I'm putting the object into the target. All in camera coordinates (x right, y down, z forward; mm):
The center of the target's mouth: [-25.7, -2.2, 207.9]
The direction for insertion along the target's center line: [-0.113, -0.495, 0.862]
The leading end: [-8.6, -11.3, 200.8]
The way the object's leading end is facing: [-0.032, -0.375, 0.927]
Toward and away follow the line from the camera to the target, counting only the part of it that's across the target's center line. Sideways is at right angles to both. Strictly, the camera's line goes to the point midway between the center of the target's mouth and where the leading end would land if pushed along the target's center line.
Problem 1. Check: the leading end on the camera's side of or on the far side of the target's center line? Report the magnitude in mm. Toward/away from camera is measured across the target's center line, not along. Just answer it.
11 mm to the camera's side

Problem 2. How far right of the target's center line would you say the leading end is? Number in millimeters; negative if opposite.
17

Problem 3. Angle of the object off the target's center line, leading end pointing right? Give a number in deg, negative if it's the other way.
4

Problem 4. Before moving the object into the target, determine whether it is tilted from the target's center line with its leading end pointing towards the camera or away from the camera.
Away
